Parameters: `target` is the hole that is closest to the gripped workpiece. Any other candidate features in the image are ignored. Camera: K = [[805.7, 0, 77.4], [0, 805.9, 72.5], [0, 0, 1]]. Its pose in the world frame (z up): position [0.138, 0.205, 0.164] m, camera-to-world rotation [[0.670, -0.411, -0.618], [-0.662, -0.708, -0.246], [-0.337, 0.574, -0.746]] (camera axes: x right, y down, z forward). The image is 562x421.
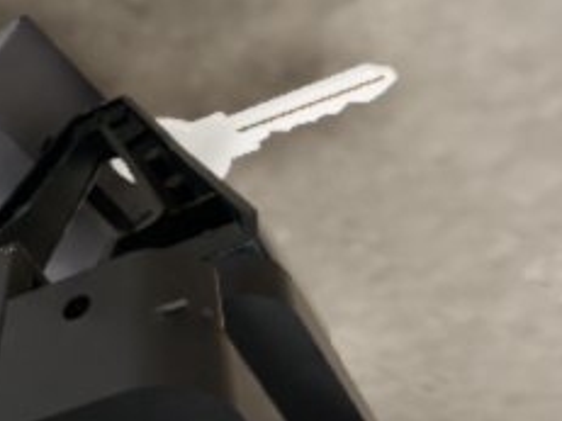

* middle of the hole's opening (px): [88, 189]
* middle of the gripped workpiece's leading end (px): [123, 173]
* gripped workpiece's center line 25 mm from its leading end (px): [217, 138]
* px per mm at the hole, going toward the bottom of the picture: 4.8
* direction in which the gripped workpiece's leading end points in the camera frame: [-0.69, 0.36, 0.63]
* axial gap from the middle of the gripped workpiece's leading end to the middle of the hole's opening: 4.7 mm
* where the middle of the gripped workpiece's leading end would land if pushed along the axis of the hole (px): [108, 181]
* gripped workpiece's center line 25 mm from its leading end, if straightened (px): [214, 131]
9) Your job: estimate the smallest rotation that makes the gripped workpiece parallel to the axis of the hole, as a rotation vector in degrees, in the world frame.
[0, 2, 3]
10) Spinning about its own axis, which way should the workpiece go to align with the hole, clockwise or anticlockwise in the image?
It should go clockwise.
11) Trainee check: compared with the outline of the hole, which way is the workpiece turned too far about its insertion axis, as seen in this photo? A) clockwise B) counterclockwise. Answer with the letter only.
B
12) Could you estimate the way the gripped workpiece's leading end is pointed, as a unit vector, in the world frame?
[-1.00, 0.05, -0.03]
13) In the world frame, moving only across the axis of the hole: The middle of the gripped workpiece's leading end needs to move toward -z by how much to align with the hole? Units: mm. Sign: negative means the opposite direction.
-6.0
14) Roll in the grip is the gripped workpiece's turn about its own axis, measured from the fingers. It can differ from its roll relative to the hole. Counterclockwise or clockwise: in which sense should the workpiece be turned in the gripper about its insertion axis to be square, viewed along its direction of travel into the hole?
Clockwise
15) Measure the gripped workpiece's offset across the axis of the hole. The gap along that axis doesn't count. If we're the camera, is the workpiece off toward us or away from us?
away from us
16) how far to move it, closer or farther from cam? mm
closer, 7.0 mm
